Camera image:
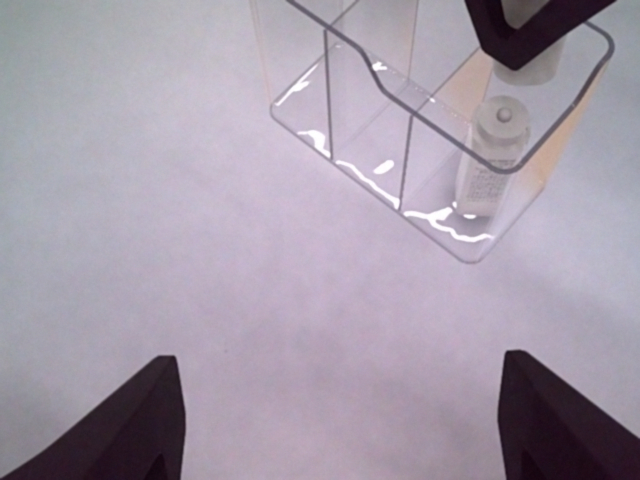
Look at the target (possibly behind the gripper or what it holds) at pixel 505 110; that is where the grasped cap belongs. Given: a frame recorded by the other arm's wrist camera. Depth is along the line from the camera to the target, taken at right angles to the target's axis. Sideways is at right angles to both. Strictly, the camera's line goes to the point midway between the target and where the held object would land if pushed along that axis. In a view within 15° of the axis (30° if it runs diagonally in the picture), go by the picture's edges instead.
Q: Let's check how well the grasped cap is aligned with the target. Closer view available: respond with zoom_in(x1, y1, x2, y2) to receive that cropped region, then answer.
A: zoom_in(460, 0, 620, 160)
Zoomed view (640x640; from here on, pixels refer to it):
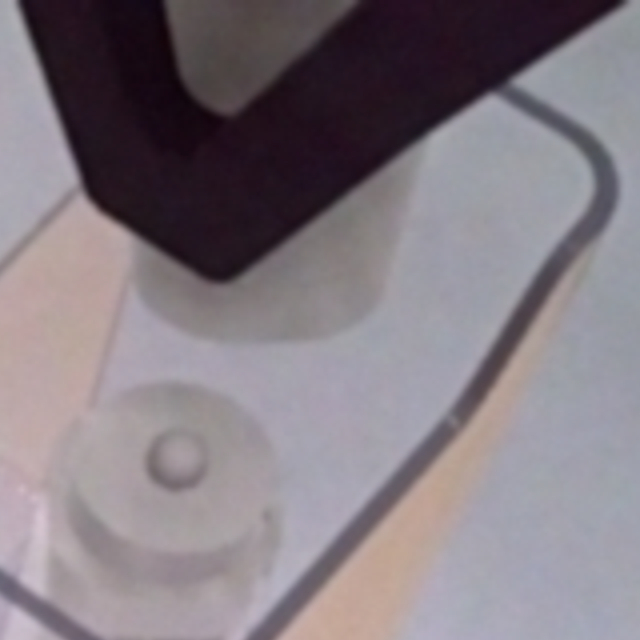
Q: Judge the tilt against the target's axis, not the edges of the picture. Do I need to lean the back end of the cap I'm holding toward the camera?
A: Yes.
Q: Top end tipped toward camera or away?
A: away
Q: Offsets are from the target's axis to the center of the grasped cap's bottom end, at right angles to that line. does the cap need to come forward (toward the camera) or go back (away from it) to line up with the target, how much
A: forward, 7.0 mm
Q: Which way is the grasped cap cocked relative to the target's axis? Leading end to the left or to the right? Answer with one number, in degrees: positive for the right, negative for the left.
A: +6
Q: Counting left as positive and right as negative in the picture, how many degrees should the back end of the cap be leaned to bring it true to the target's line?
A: -6°
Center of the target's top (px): [183, 442]
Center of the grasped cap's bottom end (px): [258, 242]
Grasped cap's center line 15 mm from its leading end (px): [281, 119]
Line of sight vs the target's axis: 35°
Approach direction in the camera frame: [0.03, 0.40, 0.91]
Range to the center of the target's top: 29.7 cm
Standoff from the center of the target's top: 21.6 mm
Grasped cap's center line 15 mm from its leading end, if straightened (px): [296, 130]
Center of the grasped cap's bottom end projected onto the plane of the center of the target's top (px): [210, 385]
